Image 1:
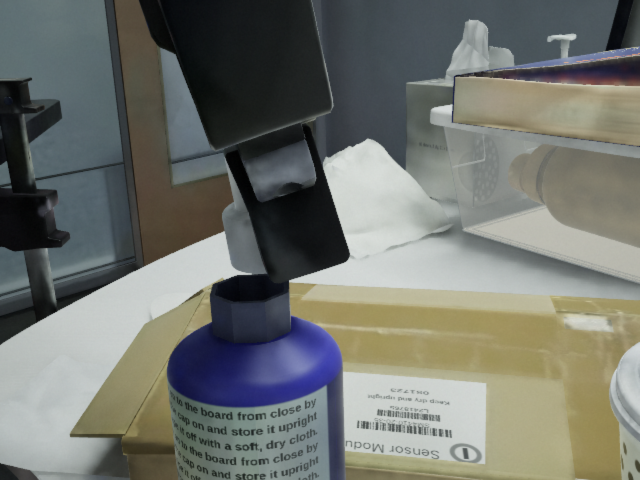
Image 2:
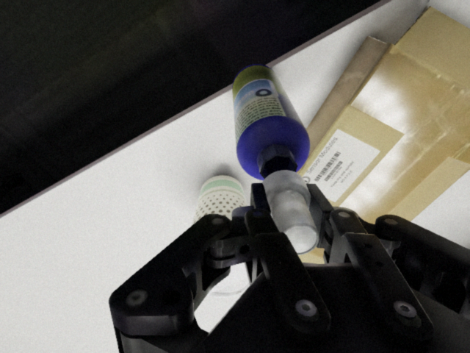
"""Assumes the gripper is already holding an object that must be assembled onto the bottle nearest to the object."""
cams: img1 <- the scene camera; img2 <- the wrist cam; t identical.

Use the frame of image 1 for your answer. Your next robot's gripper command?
Swing the object's back end 8° right and 2° away from the camera, pivoting on its leading end. Shift the object 0.0094 m left and 0.0031 m toward the camera. Then push it straight on.
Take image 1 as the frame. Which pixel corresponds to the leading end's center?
[281, 253]
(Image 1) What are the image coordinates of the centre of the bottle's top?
[250, 287]
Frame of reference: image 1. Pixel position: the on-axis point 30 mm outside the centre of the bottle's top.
[242, 184]
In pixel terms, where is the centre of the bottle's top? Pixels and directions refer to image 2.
[278, 169]
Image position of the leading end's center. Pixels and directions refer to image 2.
[282, 190]
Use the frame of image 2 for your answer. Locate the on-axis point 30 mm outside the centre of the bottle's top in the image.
[288, 201]
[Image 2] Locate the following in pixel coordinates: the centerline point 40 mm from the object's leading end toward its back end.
[296, 232]
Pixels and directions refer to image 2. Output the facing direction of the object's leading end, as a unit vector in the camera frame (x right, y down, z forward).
[-0.02, -0.46, 0.89]
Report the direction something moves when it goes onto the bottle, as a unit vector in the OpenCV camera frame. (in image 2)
[-0.04, -0.59, 0.81]
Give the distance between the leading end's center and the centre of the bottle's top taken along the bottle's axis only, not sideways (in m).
0.0087 m
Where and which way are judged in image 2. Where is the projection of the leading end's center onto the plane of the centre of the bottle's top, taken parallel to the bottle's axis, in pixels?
[280, 182]
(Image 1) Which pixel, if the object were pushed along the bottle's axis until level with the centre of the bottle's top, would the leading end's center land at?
[282, 281]
